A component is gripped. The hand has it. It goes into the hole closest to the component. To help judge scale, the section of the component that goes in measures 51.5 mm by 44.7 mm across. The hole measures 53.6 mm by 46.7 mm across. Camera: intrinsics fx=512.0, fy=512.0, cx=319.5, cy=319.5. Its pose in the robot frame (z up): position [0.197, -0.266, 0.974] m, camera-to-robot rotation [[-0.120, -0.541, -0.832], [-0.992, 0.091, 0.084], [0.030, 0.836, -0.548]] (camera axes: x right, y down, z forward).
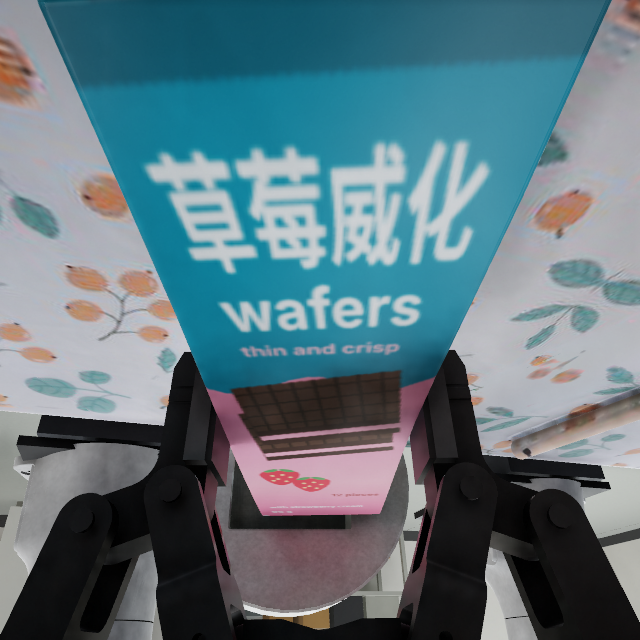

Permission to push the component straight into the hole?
Not yet. Swing the component's tail end 7 degrees right and 3 degrees farther from the camera, pivoting on its leading end. Shift the component 11 mm left and 8 mm closer to the camera. Then push it straight in.
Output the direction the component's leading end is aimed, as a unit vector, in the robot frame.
[-0.99, 0.12, -0.01]
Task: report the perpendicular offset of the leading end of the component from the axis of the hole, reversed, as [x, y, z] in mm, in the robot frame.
[3.1, 12.6, 3.5]
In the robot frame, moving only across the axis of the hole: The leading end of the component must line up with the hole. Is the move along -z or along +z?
+z
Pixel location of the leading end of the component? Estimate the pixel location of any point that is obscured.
(321, 464)
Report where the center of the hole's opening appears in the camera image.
(291, 475)
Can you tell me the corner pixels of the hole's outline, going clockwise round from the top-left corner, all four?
(236, 424), (347, 427), (352, 530), (227, 529)
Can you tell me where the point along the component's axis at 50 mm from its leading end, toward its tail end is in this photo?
(320, 423)
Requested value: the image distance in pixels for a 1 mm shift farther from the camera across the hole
2.2
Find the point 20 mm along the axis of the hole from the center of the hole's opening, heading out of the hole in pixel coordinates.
(295, 460)
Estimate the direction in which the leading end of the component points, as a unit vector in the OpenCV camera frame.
[0.00, 0.54, 0.84]
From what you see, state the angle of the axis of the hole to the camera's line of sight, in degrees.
17 degrees
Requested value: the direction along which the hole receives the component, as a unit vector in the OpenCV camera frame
[-0.12, 0.55, 0.83]
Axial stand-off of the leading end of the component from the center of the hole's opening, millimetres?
5 mm
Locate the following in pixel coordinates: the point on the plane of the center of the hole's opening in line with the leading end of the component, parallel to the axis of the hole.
(319, 467)
